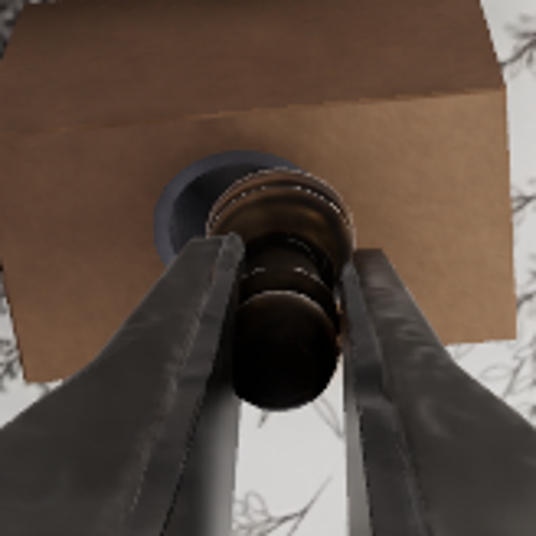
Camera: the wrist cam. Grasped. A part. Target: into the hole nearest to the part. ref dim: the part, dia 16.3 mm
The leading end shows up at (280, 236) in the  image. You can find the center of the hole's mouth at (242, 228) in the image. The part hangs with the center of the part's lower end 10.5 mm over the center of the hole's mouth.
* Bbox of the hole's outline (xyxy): [168, 164, 317, 290]
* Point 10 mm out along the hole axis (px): (240, 279)
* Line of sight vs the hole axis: 33°
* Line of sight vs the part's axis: 27°
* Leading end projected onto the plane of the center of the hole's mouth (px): (280, 185)
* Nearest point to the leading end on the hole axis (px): (240, 281)

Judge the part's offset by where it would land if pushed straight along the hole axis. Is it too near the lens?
Yes

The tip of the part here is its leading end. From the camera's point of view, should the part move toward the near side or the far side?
Toward the far side.

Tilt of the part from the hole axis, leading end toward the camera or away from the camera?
Away

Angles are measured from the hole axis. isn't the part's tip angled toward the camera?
no
